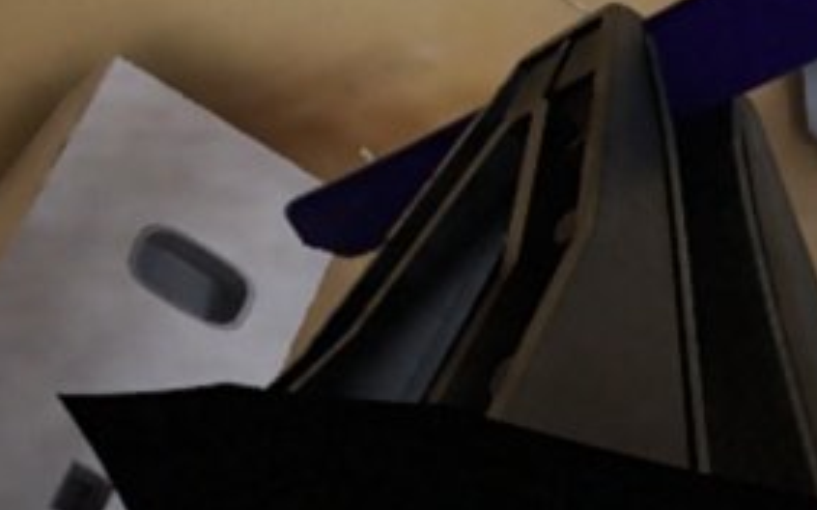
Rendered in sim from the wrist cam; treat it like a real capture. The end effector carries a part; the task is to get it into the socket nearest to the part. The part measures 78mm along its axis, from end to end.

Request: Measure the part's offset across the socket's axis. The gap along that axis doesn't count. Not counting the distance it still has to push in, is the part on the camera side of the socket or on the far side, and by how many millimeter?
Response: On the far side, 3 mm.
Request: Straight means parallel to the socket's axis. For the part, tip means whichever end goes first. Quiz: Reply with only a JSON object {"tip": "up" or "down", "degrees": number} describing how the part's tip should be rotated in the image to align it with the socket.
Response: {"tip": "up", "degrees": 3}
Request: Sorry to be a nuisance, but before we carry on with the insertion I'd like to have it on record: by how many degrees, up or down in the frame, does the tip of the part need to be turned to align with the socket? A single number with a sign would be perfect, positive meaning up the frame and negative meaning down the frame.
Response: +3°
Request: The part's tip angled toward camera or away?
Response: toward
